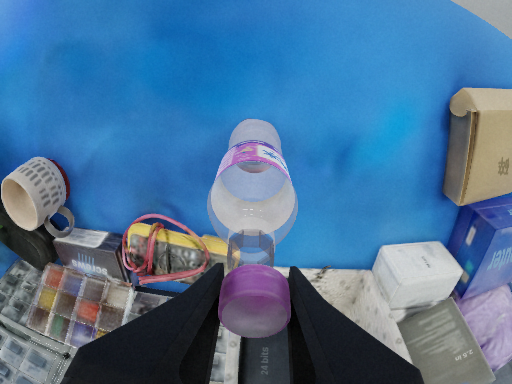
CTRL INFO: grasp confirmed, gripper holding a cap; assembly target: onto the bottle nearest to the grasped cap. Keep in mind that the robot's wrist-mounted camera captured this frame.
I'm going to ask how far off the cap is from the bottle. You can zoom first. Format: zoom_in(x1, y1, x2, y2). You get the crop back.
zoom_in(190, 220, 320, 350)
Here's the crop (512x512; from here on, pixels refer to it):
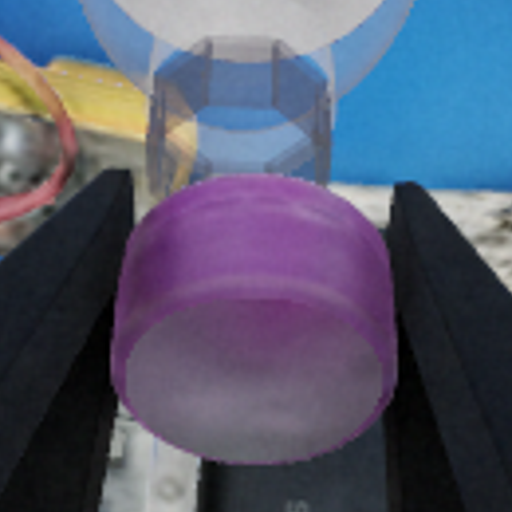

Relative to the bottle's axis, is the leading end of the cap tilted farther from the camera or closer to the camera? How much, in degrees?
farther, 6°

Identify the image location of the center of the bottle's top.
[238, 170]

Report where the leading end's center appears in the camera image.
[256, 275]

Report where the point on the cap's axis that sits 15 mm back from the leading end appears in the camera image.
[253, 372]

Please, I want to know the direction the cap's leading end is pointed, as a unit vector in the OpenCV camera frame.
[0.01, -0.36, 0.93]

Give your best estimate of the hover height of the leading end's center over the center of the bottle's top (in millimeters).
18 mm

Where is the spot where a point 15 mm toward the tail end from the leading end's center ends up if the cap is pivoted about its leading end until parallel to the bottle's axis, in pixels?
[255, 381]

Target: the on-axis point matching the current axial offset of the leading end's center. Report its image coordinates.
[235, 273]

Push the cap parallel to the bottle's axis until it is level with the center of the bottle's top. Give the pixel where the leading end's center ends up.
[257, 172]
